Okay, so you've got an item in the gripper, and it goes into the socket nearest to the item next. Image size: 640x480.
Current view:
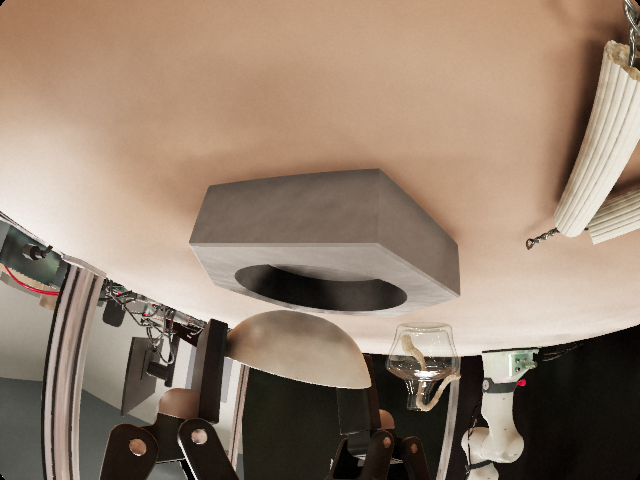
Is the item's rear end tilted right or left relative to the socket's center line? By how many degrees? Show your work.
Leading end at (305, 315)
20 mm back along its center line: (295, 359)
If it were straight, that would be at (298, 360)
The difference has a component of 3.9 px left
At about 2.37 px/mm, that's 3.9 / 2.37 = 1.6 mm
Its rear end leans asin(1.6 / 20) = 5° that way, so its leading end points right
So: left, 5 degrees
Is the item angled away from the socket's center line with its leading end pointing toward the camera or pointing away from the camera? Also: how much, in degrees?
toward, 1 degree
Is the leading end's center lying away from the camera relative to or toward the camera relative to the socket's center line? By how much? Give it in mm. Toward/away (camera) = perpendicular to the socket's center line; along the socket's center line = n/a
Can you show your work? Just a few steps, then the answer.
Leading end at (305, 315), socket at (319, 294)
Gap along the axis ≈ 5.6 mm
Pushed straight in, it lands at (307, 303)
Its miss has a component of 10.3 px away from the camera
Scale that way ≈ 0.49 px/mm
Offset = 10.3 / 0.49 = 21.0 mm
So: away, 21.0 mm
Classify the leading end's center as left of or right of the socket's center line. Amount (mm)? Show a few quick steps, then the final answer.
Leading end at (305, 315), socket at (319, 294)
Gap along the axis ≈ 5.6 mm
Pushed straight in, it lands at (307, 303)
Its miss has a component of 11.2 px left
Scale that way ≈ 2.48 px/mm
Offset = 11.2 / 2.48 = 4.5 mm
So: left, 4.5 mm
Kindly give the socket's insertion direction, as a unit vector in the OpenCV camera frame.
[0.13, -0.90, 0.41]
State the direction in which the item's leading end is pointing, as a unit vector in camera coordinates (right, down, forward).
[0.21, -0.90, 0.39]
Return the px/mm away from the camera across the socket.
0.6
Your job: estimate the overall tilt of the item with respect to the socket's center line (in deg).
5 degrees
